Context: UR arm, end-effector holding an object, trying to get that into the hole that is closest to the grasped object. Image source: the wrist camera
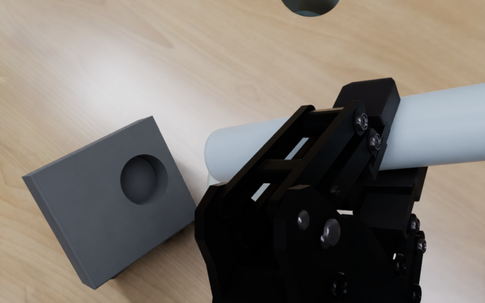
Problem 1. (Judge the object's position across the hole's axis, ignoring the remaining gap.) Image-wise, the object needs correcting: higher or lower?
Lower
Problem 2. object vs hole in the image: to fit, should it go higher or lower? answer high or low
low
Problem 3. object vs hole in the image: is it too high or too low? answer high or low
high
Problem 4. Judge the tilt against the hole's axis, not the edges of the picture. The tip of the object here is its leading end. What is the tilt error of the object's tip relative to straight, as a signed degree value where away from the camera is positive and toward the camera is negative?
-17°
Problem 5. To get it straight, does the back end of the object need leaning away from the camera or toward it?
Toward the camera
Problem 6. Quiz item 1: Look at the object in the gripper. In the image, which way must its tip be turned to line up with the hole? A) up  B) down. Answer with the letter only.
A
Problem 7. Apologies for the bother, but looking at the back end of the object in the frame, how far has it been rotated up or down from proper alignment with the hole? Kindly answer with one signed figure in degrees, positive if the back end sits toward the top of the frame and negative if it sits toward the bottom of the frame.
+2°
